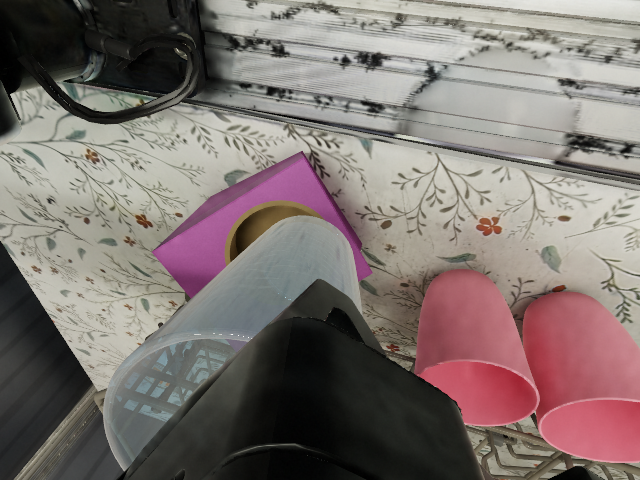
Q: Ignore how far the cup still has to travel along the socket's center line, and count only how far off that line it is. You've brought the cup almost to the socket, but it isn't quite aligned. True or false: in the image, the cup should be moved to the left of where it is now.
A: True
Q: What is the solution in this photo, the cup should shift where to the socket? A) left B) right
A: A
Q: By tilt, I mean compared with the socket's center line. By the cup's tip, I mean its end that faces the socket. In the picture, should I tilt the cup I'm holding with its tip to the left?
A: Yes
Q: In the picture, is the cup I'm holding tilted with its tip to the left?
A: No
